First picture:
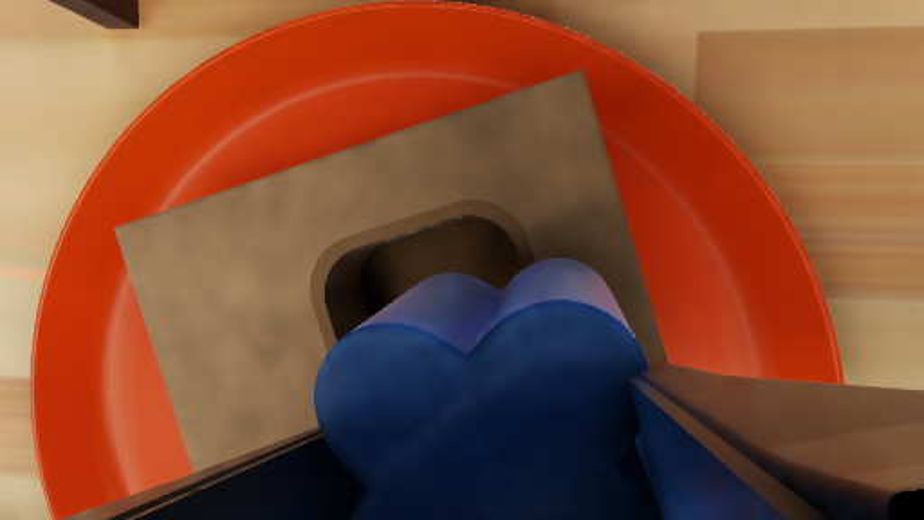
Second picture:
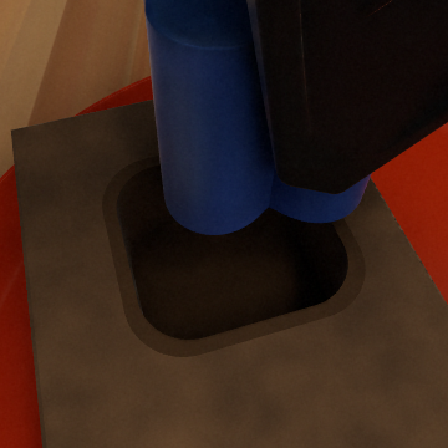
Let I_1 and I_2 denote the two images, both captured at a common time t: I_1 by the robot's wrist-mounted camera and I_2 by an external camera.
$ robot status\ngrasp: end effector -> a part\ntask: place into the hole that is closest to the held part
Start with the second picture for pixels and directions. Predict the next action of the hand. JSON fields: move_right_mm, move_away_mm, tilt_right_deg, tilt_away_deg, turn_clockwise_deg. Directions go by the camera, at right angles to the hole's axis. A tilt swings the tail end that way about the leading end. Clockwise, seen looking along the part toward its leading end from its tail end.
{"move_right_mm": -4.7, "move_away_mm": -14.6, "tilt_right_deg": -2, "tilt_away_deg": 0, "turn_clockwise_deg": -9}

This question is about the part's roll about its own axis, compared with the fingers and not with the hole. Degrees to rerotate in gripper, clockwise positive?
-6°

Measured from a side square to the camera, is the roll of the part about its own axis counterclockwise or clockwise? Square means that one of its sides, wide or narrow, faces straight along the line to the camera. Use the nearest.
Counterclockwise

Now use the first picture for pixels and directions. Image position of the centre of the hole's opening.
(434, 330)

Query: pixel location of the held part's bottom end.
(512, 369)

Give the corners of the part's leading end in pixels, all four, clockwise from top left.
(392, 279), (606, 250), (634, 463), (425, 478)

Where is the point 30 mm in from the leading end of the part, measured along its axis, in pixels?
(494, 442)

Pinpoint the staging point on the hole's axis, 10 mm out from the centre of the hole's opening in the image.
(423, 342)

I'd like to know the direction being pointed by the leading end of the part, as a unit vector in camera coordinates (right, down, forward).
[0.15, -0.11, 0.98]

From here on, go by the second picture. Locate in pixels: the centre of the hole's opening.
(227, 229)

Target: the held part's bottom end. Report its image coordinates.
(254, 149)

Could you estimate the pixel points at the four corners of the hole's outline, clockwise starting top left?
(108, 177), (286, 134), (366, 290), (149, 353)

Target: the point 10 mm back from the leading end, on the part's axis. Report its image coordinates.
(258, 112)

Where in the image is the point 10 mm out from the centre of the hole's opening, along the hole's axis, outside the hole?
(227, 196)

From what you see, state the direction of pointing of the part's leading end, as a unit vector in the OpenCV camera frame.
[-0.01, 0.61, 0.79]

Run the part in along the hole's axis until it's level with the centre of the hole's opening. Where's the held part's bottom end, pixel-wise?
(253, 167)

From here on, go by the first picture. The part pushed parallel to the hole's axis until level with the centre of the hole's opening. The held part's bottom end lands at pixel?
(513, 361)
